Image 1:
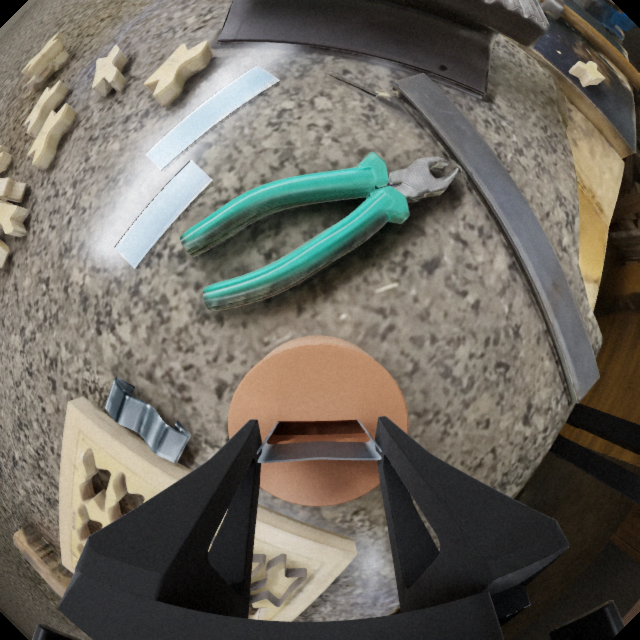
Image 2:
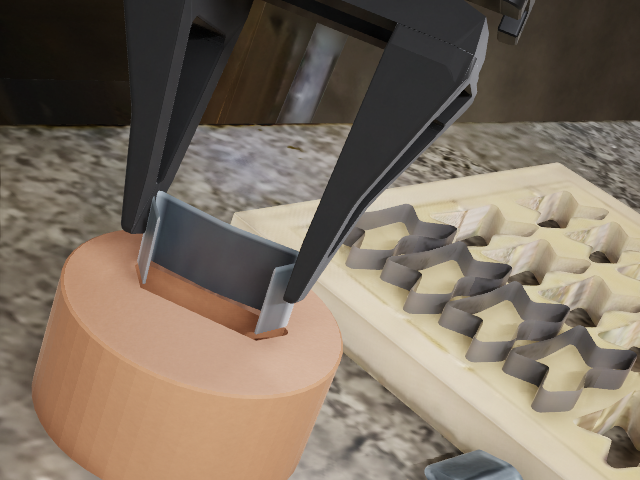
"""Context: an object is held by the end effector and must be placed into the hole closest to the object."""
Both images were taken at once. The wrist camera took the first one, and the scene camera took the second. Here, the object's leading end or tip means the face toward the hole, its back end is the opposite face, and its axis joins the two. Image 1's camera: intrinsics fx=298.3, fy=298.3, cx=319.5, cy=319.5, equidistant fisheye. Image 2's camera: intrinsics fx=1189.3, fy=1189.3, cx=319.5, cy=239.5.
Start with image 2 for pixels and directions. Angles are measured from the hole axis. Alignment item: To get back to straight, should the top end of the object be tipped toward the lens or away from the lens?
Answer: The top end should be tipped 9° away from the lens.
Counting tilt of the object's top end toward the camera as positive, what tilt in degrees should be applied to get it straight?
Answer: -9°
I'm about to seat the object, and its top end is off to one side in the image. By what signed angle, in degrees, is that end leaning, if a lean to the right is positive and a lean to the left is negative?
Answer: -3°
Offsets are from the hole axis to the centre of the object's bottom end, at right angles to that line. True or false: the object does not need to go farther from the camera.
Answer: False
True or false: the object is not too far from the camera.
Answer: True
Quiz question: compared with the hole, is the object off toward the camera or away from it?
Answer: Toward it
